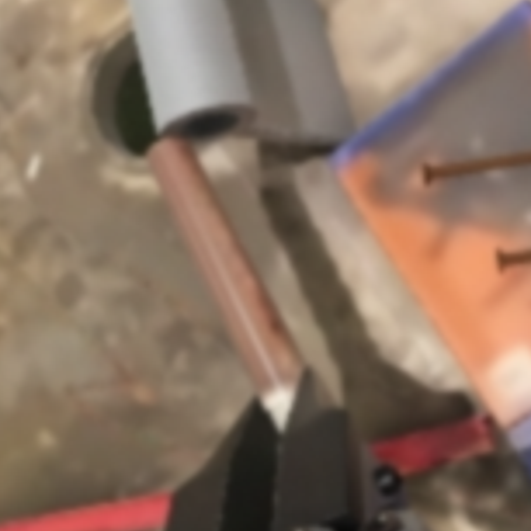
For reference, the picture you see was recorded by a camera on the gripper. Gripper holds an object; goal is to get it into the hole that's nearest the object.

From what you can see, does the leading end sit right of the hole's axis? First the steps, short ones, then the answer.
Leading end at [165, 145], hole at [209, 125]
Gap along the axis ≈ 2.0 mm
Pushed straight in, it lands at [163, 136]
Its miss has a component of 47.1 px left
Scale that way ≈ 4.8 px/mm
Offset = 47.1 / 4.8 = 9.8 mm
Answer: no
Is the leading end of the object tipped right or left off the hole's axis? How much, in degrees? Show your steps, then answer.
Leading end at [165, 145]
50 mm back along its center line: [274, 362]
If it were straight, that would be at [219, 381]
The difference has a component of 57.5 px right
At about 5.15 px/mm, that's 57.5 / 5.15 = 11.2 mm
Its back end leans asin(11.2 / 50) = 13° that way, so its leading end points left
Answer: left, 13°
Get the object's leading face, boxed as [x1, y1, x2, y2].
[144, 132, 186, 157]
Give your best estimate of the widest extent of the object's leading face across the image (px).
47 px
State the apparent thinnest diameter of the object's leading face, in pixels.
16 px
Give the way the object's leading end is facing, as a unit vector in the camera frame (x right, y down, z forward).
[-0.44, -0.84, 0.33]
